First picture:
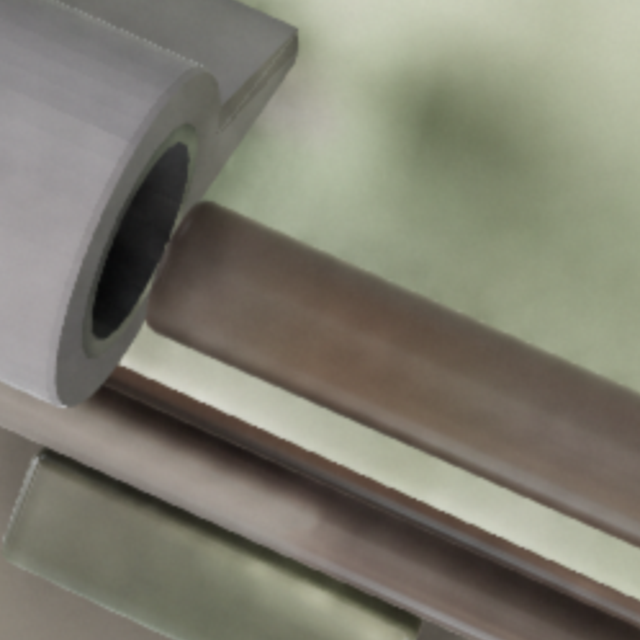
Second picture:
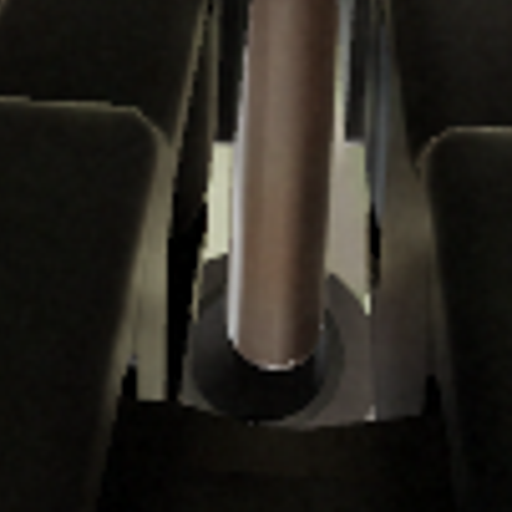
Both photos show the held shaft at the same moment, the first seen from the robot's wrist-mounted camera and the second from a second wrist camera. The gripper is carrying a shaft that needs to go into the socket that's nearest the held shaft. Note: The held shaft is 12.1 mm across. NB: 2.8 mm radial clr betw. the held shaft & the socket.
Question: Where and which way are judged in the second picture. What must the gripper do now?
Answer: It's lined up and straight, so guide it straight in.
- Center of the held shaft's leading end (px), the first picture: [172, 261]
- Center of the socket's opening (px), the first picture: [141, 242]
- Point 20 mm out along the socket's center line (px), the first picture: [361, 340]
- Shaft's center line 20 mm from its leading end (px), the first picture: [388, 358]
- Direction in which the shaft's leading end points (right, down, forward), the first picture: [-0.91, -0.41, -0.02]
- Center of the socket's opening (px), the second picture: [259, 350]
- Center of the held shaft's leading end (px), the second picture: [275, 326]
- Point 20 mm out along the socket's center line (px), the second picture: [261, 217]
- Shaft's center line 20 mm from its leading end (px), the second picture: [280, 190]
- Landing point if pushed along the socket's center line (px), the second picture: [274, 342]
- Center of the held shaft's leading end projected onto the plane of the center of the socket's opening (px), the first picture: [145, 249]
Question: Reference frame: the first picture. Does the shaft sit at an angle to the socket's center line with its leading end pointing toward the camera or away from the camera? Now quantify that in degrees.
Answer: Toward, 1°
